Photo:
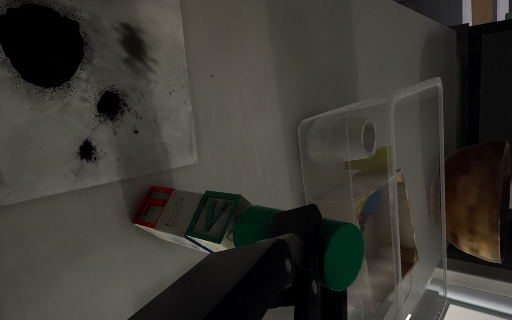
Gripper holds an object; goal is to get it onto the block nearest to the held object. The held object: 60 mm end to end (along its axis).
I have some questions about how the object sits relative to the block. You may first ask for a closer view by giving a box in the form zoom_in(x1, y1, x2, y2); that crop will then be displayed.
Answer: zoom_in(150, 50, 420, 320)
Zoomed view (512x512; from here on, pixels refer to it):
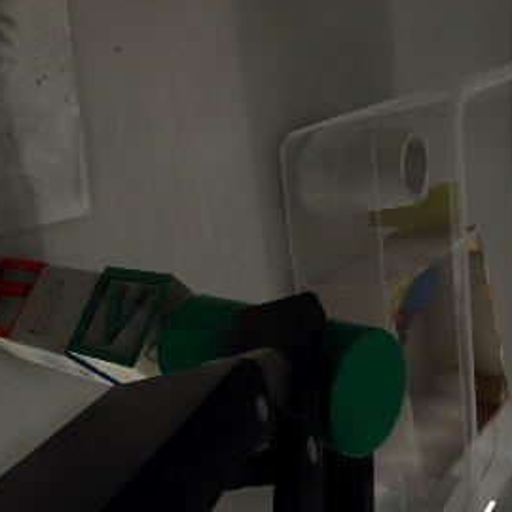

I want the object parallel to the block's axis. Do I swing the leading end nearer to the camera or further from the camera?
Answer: nearer

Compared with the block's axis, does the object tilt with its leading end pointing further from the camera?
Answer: yes

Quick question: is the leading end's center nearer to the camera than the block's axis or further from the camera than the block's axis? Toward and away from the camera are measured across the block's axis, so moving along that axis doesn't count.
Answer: nearer

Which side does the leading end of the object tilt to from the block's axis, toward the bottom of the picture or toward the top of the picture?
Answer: up

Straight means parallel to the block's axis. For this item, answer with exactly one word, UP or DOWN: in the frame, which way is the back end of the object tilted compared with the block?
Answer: DOWN

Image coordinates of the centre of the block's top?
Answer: [182, 341]

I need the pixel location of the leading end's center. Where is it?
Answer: [195, 342]

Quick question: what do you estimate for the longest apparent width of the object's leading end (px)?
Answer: 101 px

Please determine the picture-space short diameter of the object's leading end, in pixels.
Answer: 73 px

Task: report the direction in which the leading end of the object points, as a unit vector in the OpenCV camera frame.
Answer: [-0.64, -0.04, 0.76]

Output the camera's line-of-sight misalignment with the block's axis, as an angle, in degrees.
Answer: 50 deg

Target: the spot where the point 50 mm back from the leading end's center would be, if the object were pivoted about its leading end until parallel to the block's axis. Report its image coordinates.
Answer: [353, 376]

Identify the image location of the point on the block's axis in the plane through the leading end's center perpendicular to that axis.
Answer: [203, 345]

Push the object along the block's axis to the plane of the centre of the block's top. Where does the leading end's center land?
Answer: [175, 338]
